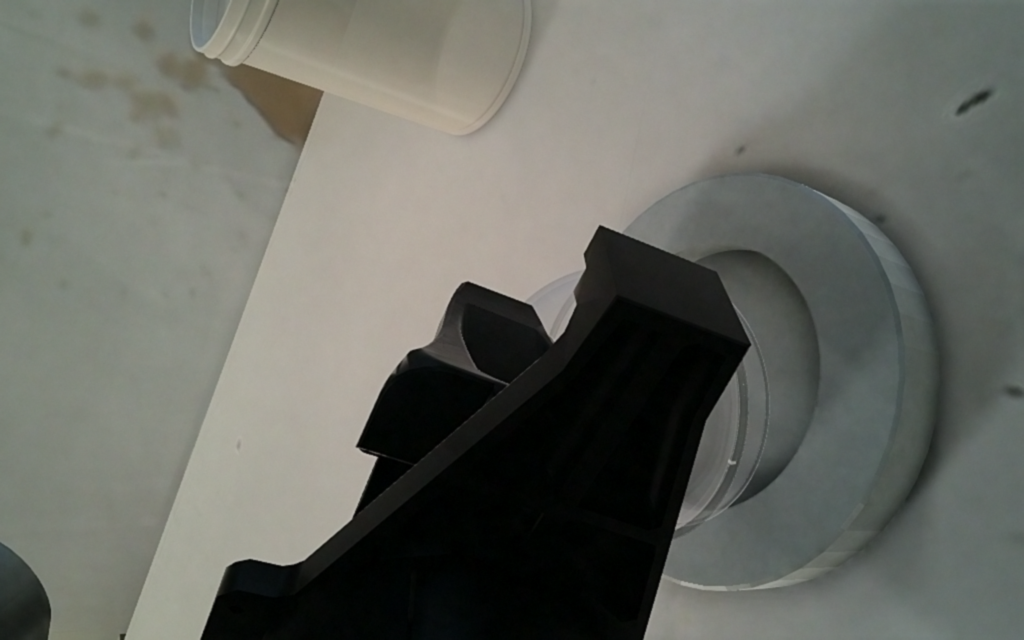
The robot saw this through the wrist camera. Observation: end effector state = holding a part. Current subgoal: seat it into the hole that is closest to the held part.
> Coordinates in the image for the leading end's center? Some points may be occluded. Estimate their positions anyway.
(662, 398)
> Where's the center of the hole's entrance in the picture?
(696, 373)
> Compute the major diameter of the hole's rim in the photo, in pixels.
270 px
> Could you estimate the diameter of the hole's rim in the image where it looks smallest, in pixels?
214 px
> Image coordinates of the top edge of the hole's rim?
(717, 242)
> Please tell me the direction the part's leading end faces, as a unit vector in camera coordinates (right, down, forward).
[0.80, 0.05, 0.60]
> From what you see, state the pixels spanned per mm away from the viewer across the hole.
2.5
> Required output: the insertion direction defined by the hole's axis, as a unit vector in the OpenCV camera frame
[0.79, 0.16, 0.59]
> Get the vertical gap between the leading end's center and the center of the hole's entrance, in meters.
0.006 m
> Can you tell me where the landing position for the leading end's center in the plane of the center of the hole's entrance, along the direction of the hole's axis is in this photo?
(675, 400)
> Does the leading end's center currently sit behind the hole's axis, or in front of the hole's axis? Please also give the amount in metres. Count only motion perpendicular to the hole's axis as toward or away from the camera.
behind, 0.007 m
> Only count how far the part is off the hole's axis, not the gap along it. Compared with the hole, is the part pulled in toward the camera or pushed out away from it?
Pushed out
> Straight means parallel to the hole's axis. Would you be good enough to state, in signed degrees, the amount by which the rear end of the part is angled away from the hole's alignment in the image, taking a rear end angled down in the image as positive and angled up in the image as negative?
+6°
